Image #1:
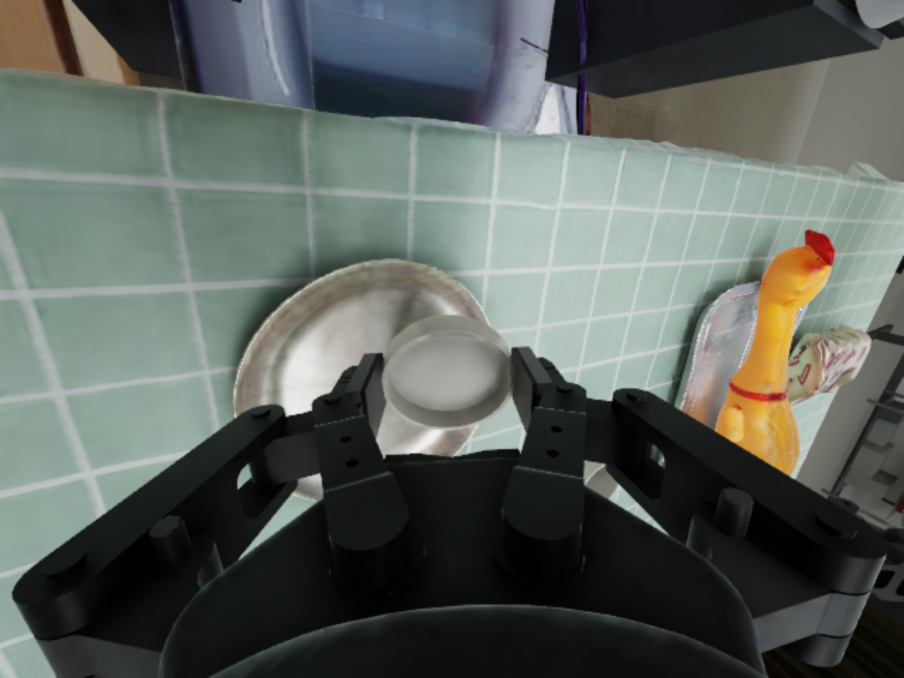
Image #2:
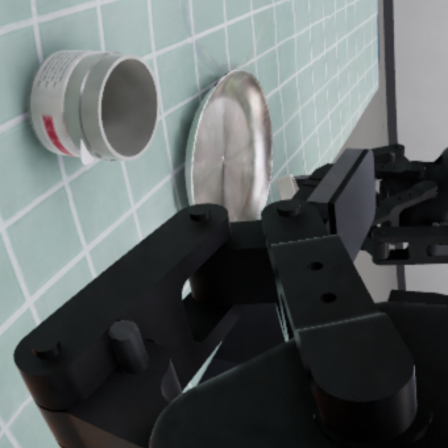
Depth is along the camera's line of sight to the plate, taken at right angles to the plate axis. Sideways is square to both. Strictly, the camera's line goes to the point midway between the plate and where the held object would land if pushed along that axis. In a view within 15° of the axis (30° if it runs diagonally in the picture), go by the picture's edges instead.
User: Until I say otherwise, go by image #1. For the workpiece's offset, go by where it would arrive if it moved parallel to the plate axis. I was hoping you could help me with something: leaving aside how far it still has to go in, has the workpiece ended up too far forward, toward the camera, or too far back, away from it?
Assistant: forward
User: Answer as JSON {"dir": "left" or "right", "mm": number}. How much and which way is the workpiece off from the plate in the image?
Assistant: {"dir": "right", "mm": 28.4}
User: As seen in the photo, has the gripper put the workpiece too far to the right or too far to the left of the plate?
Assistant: It has put it too far to the right.
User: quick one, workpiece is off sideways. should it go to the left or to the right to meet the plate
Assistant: to the left
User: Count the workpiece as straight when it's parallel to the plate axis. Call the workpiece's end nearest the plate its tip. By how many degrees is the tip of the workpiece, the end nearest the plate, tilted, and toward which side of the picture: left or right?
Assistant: 29° to the right
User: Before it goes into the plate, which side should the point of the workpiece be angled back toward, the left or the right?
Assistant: It should be angled back toward the left.
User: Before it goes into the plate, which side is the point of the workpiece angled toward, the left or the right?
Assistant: It's angled toward the right.
